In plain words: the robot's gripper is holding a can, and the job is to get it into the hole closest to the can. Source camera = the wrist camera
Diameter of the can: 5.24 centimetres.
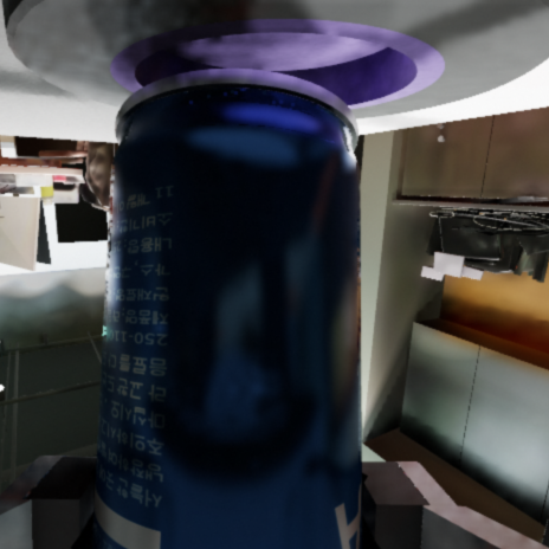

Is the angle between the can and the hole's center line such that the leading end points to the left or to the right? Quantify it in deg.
0°
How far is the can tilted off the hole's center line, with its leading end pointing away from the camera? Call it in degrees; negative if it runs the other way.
18
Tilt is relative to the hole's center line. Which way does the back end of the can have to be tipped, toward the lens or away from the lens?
Away from the lens
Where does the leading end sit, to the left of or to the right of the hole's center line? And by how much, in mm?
7.4 mm left
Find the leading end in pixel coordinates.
x=237, y=140
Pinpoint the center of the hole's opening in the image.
x=272, y=85
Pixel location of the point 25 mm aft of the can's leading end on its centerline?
x=234, y=251
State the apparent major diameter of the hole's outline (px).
282
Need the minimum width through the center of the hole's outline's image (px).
79
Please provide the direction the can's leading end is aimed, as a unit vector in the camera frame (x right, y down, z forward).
[0.02, -1.00, 0.08]
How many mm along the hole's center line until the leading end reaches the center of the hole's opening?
11.3 mm
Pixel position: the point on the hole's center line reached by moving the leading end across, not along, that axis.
x=270, y=141
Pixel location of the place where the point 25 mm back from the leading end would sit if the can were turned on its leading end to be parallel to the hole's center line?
x=236, y=251
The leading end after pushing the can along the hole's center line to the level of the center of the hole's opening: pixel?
x=237, y=85
